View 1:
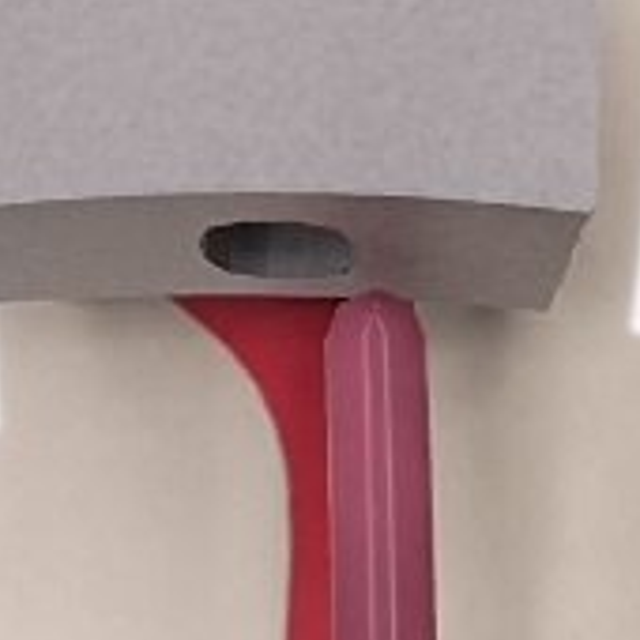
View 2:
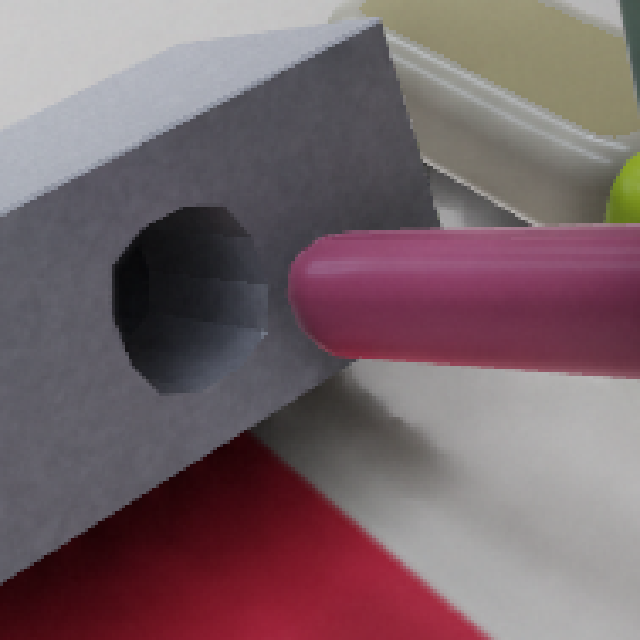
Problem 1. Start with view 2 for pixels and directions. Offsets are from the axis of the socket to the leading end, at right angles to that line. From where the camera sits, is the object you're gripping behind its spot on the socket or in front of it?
Behind

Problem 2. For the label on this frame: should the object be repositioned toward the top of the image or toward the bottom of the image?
Bottom

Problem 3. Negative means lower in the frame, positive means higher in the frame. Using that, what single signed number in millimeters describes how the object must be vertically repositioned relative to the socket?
-2 mm

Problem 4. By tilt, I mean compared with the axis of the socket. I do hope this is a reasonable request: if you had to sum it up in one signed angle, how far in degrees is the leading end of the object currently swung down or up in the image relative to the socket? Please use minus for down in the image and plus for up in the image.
-4°

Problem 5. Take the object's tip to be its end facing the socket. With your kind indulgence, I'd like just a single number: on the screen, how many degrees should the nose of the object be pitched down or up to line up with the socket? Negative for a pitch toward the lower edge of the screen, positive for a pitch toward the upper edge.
+4°

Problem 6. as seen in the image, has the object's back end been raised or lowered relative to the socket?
it's been raised.

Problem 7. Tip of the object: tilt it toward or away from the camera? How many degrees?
Away, 4°
